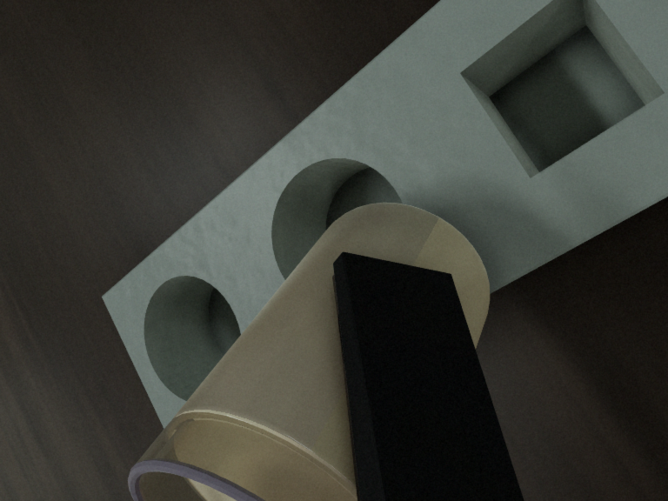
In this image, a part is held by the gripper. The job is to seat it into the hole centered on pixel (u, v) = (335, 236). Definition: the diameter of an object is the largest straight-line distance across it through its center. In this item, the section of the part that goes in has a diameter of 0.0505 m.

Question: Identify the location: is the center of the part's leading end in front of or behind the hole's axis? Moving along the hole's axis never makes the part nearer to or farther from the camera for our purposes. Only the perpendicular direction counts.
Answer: in front
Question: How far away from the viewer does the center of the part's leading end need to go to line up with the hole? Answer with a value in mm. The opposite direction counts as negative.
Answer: +24.8
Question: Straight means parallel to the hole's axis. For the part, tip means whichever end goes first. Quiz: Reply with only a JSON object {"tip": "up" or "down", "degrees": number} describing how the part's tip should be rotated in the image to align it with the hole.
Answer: {"tip": "down", "degrees": 28}
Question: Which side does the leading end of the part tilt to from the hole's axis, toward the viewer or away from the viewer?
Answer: toward
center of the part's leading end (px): [403, 274]
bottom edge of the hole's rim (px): [353, 312]
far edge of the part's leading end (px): [334, 282]
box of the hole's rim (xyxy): [271, 158, 409, 313]
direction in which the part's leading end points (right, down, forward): [0.43, -0.57, 0.70]
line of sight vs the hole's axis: 28 degrees
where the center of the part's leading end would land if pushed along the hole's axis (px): [416, 270]
